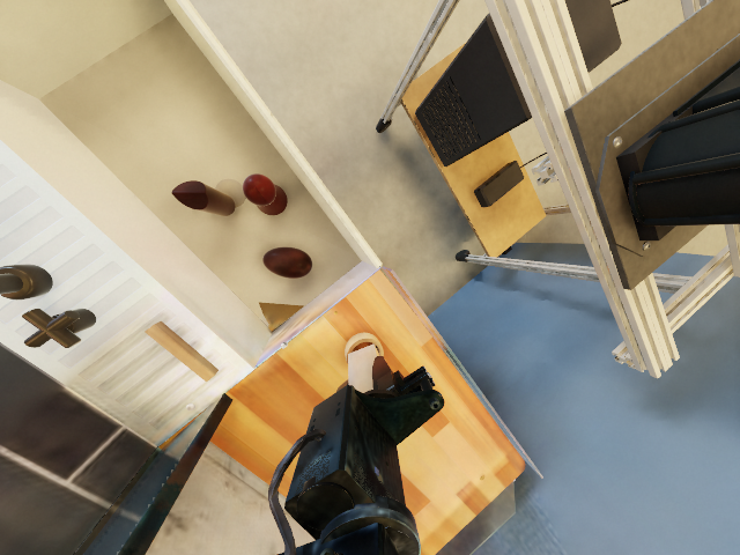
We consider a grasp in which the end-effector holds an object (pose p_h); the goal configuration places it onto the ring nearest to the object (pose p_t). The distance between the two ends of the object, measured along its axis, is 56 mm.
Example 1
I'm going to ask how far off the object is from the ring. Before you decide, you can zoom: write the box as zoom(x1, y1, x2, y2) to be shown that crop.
zoom(300, 300, 420, 420)
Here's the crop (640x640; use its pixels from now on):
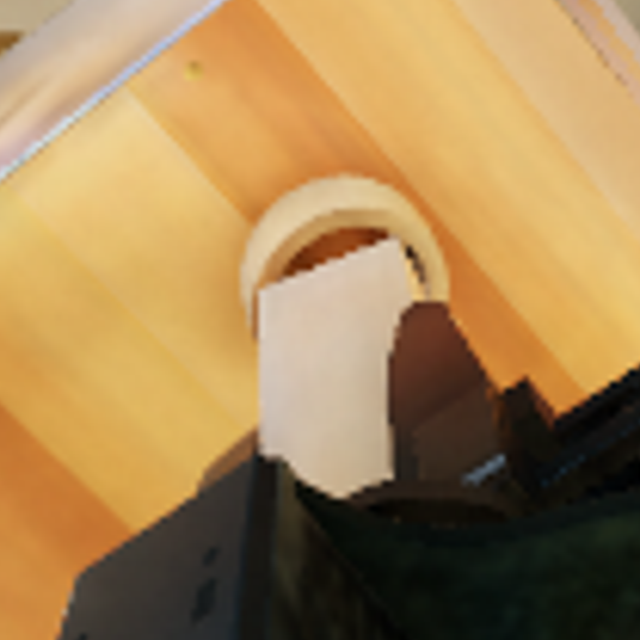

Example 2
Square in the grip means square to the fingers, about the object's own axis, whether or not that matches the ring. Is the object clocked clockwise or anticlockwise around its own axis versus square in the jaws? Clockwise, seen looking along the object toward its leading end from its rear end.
Clockwise

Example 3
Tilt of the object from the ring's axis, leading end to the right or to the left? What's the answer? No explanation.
Right

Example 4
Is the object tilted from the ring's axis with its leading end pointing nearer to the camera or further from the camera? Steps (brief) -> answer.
Leading end at (355, 322)
30 mm back along its center line: (372, 439)
If it were straight, that would be at (392, 418)
The difference has a component of 12.2 px further from the camera
At about 5.28 px/mm, that's 12.2 / 5.28 = 2.3 mm
Its rear end leans asin(2.3 / 30) = 4° that way, so its leading end points nearer to the camera
=> Nearer

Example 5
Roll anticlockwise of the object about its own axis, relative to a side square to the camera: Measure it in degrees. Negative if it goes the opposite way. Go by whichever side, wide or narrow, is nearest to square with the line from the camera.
+14

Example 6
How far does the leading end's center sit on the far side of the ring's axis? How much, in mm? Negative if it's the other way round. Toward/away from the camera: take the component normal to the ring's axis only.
-0.3

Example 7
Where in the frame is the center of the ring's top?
(351, 302)

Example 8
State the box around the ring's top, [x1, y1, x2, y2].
[250, 206, 449, 395]

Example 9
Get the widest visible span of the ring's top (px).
206

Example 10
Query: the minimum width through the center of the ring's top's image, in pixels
181

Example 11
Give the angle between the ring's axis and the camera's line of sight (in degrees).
31

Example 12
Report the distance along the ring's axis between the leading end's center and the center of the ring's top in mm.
7.5 mm

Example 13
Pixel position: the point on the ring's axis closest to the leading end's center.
(359, 322)

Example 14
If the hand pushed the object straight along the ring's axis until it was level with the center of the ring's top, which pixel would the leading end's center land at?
(347, 302)
